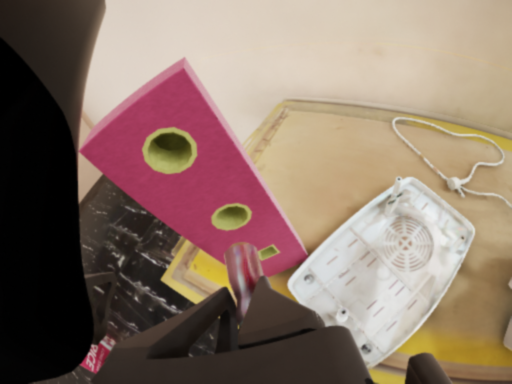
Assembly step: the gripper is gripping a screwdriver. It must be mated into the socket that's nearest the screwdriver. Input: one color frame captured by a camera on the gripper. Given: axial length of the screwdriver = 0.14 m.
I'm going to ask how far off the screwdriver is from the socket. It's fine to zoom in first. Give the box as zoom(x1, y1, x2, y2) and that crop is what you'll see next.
zoom(120, 160, 310, 350)
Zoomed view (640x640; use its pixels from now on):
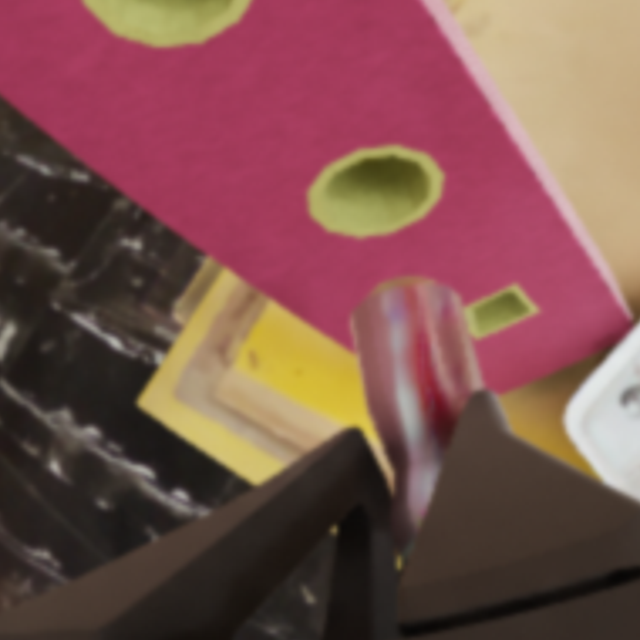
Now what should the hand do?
Tilt the screwdriver's back end 2 degrees to the right and 5 degrees nearer to the camera, pivoting on its leading end. Shift the screwdriver 14 mm further from the camera. Then guide it straight in.
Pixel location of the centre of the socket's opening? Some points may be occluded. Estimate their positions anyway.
(376, 194)
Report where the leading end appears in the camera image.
(401, 292)
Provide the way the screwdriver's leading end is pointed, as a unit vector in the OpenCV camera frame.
[-0.22, -0.75, 0.62]
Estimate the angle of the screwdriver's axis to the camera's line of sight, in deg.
64 degrees
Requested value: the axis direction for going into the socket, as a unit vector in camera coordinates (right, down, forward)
[-0.25, -0.69, 0.68]
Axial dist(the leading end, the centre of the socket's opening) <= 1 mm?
No
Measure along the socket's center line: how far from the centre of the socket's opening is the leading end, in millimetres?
35 mm
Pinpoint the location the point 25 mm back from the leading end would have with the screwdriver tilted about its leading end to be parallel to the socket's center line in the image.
(432, 411)
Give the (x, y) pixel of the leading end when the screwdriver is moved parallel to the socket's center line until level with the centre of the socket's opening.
(367, 154)
